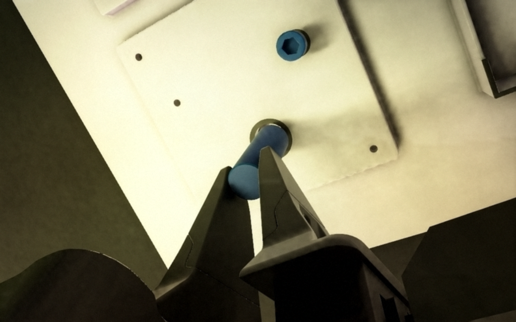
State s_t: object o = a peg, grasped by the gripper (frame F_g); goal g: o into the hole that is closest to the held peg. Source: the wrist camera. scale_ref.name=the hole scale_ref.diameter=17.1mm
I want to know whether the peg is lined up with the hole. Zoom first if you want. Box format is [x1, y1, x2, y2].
[230, 110, 330, 210]
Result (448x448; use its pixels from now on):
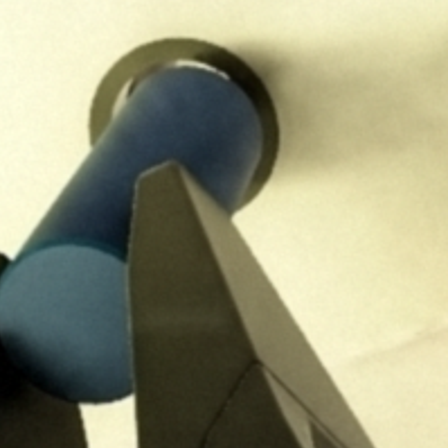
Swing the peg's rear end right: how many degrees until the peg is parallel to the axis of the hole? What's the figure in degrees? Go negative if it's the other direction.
1
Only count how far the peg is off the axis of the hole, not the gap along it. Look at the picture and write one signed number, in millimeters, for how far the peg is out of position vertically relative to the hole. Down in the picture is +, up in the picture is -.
-1.8 mm
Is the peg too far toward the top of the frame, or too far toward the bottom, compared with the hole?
Too far toward the top
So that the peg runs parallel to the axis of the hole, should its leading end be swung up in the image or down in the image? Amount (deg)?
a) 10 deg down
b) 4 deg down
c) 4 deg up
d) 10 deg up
b
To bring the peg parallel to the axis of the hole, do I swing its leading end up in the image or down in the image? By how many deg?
Down, 4 deg
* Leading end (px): (191, 133)
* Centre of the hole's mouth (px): (182, 133)
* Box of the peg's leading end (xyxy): [121, 64, 262, 201]
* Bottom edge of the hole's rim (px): (182, 204)
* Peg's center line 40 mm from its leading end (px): (104, 281)
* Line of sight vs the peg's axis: 23 deg
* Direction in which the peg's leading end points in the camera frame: [0.23, -0.38, 0.89]
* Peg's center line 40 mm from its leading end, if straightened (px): (110, 255)
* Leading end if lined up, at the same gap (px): (172, 148)
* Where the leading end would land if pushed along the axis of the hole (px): (201, 119)
